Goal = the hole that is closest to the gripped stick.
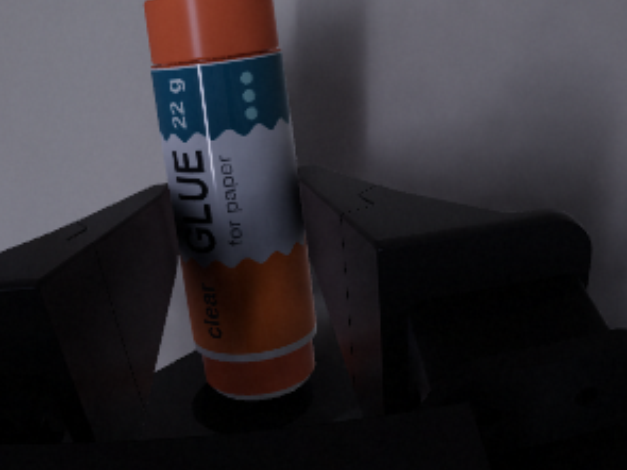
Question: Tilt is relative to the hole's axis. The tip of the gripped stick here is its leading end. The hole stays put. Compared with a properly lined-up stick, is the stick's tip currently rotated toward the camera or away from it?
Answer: The tip is rotated 6° toward the camera.

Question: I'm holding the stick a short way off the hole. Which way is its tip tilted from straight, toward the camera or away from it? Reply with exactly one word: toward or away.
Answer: toward

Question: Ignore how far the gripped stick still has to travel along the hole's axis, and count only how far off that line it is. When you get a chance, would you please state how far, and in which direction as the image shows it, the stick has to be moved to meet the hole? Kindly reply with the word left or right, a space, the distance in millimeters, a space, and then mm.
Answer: left 2.9 mm
